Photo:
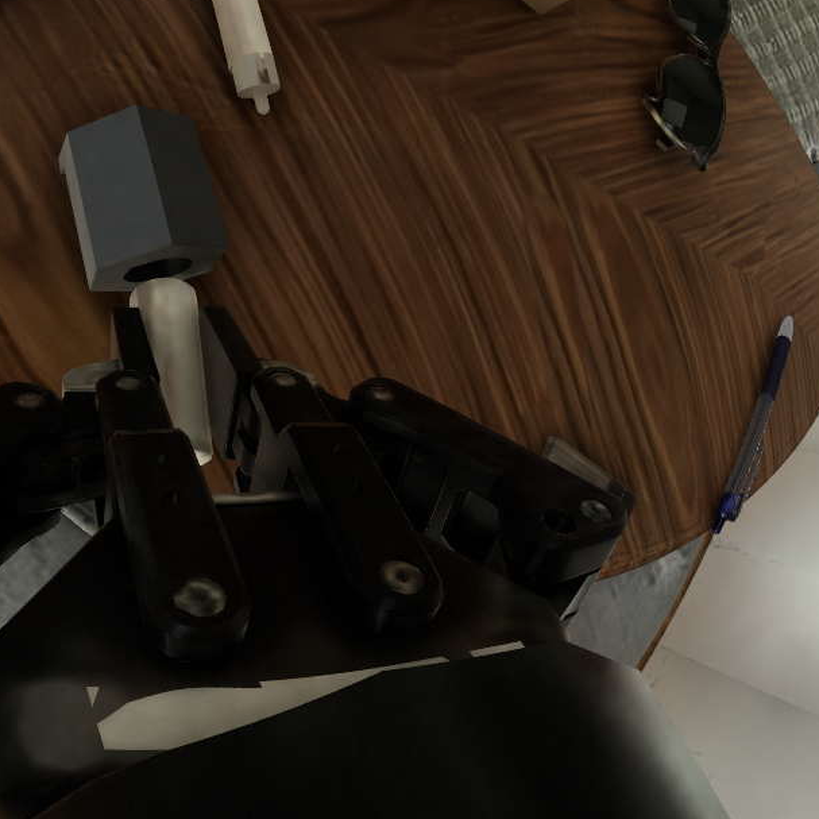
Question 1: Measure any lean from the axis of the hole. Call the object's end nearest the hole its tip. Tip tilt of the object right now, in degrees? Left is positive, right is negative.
-6°

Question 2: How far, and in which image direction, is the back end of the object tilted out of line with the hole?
6° to the left

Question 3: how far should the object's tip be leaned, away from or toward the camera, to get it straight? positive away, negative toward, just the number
-18°

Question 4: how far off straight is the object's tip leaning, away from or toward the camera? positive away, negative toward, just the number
+18°
